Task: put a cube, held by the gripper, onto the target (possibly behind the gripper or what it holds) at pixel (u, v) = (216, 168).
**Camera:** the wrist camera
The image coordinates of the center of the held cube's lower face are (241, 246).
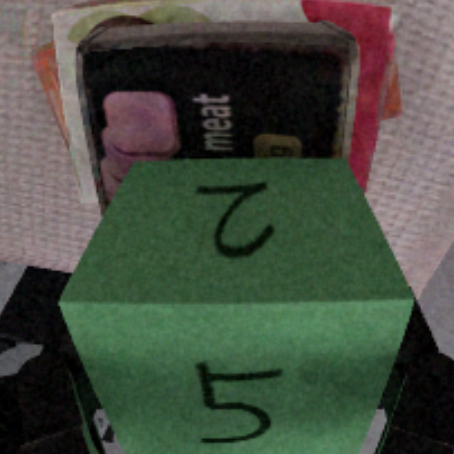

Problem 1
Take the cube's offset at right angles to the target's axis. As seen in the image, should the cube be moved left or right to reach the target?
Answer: Left
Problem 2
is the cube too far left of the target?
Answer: no
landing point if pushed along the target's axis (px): (241, 236)
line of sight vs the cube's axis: 34°
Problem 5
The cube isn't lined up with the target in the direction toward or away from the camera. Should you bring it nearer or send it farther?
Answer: Nearer
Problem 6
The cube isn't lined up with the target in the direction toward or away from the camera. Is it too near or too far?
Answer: Too far
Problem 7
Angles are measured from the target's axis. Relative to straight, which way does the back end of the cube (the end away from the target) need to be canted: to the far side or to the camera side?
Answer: Far side
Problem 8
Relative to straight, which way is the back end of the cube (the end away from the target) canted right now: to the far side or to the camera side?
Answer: Camera side
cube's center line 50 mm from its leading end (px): (239, 351)
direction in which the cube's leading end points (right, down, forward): [0.00, -0.58, 0.82]
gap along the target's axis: 6.3 mm
